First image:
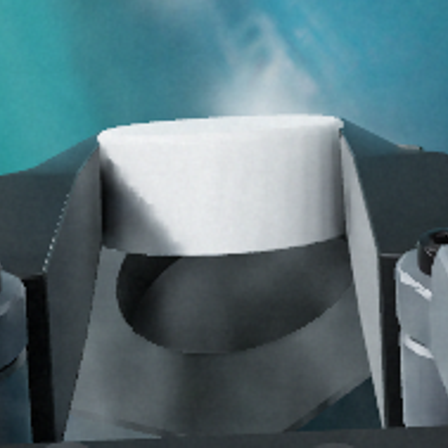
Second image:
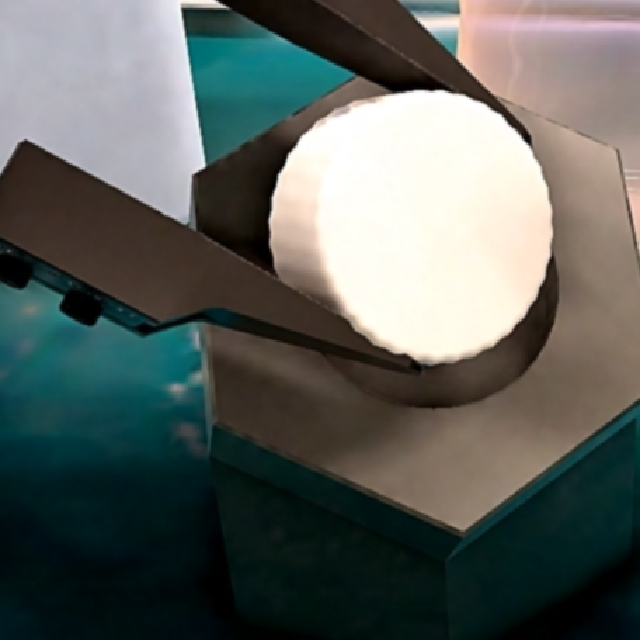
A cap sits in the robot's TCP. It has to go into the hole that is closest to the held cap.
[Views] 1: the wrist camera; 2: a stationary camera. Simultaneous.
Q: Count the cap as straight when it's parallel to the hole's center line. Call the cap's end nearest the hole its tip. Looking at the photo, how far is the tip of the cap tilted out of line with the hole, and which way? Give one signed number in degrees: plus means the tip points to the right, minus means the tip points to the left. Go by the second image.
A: -26.8°
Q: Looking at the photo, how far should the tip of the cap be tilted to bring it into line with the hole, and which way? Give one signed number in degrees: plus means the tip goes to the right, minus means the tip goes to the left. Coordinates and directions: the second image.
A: 26.8°
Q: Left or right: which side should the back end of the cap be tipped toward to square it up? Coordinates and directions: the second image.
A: Left
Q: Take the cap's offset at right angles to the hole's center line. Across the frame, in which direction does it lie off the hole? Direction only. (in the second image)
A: left
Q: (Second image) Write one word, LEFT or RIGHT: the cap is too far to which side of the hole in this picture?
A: LEFT
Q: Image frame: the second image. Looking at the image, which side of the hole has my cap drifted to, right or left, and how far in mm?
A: Left, 7.8 mm
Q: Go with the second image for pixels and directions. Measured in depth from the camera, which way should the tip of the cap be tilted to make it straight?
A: Toward the camera
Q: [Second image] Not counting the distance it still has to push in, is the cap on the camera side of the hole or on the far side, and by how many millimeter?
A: On the far side, 0.7 mm.
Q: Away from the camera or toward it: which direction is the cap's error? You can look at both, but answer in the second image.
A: Away from the camera.
